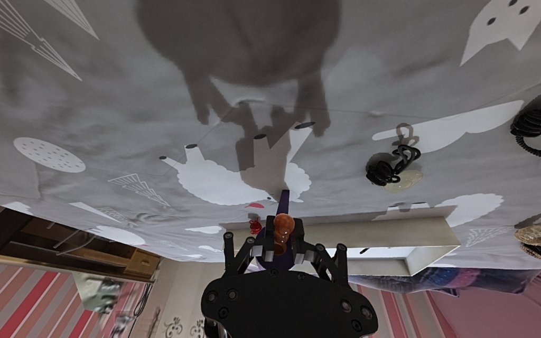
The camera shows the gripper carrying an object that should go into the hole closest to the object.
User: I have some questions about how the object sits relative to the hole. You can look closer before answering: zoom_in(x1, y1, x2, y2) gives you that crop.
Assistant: zoom_in(230, 200, 330, 300)
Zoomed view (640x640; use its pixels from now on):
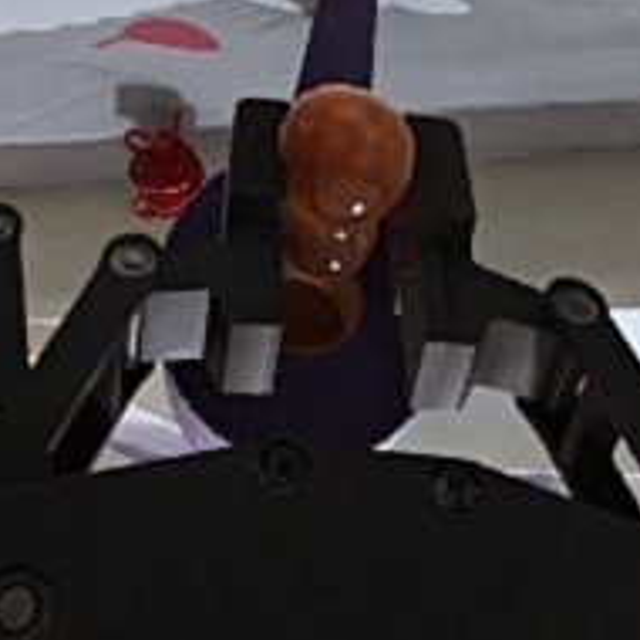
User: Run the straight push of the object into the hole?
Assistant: Not yet. Tilt the object's tail end 2.2° left and 18.0° toward the camera, pivoting on its leading end. Move the object 2.5 mm toward the camera. Then push it straight in.
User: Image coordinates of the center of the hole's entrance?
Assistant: [302, 292]
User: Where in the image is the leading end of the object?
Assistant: [309, 272]
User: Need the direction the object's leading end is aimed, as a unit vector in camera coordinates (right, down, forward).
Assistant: [-0.14, 0.82, 0.55]
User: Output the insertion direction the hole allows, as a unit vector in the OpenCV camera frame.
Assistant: [-0.03, 0.63, 0.77]
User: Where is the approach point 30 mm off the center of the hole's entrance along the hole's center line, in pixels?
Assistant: [316, 226]
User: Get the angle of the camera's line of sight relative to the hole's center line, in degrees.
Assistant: 15.0°
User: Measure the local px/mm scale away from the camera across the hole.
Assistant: 7.2
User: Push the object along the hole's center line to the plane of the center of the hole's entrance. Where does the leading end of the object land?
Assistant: [309, 276]
